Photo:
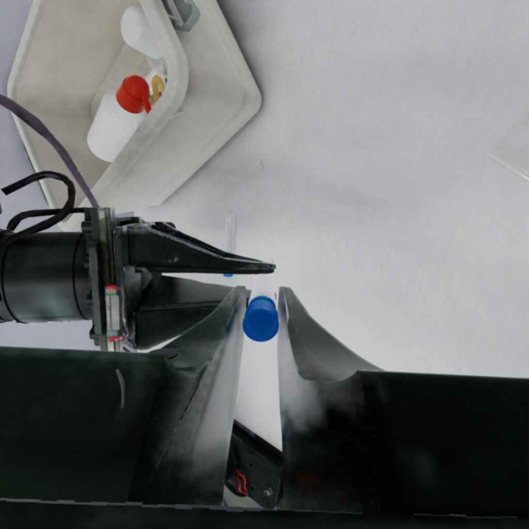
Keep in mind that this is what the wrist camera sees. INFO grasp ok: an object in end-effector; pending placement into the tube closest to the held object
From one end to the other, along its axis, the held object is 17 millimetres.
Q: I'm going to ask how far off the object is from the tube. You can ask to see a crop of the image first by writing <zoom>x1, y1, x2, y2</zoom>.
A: <zoom>200, 240, 300, 340</zoom>
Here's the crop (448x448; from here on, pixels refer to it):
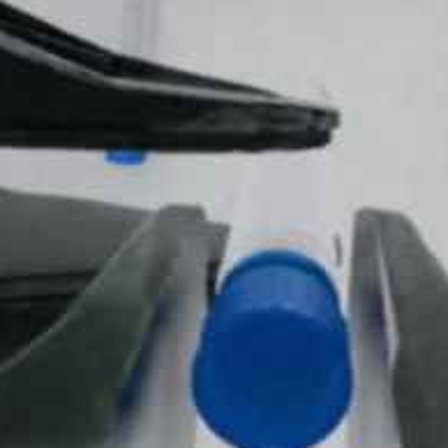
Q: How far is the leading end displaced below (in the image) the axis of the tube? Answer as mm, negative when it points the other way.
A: -2.6
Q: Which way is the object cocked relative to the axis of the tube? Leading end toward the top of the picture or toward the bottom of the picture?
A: Up
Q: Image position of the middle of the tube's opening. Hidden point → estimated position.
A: (278, 290)
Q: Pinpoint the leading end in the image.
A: (278, 301)
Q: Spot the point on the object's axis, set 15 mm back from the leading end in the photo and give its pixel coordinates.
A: (272, 374)
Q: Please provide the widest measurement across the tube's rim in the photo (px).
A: 116 px
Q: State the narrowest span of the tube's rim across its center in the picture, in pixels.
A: 111 px
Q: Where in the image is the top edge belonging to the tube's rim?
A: (278, 232)
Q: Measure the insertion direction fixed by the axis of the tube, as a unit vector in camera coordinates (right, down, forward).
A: [0.01, -0.14, 0.99]
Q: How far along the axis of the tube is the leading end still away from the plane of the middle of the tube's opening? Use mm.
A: Unclear when looking along the axis: probably 9 to 26 mm. A side view would settle it.
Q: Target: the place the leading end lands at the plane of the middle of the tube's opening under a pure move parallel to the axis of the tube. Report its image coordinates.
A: (281, 264)
